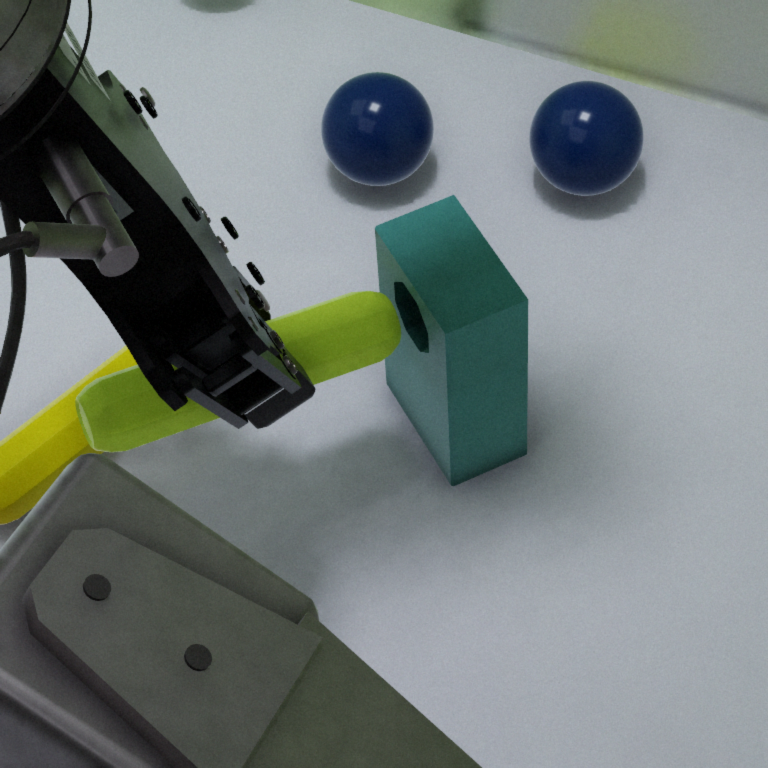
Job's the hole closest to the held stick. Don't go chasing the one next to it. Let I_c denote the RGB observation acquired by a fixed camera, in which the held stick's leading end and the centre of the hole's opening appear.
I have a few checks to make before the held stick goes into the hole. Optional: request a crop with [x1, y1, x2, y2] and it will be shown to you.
[220, 170, 460, 410]
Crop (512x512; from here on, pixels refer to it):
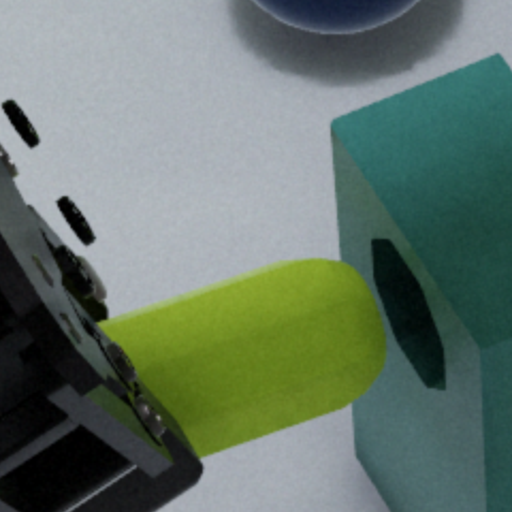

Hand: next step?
Swing the held stick's rear end 3° down in the image and 3° away from the camera, pivoting on its leading end. Shift the held stick 2 mm down in the image and 3 mm towards the camera. Then push it straight in.
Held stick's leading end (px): (363,316)
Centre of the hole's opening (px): (408,314)
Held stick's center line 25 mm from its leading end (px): (175,381)
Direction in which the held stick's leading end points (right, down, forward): [0.90, -0.32, 0.29]
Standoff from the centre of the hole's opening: 5 mm
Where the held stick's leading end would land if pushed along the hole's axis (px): (397,302)
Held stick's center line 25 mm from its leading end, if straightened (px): (177,393)
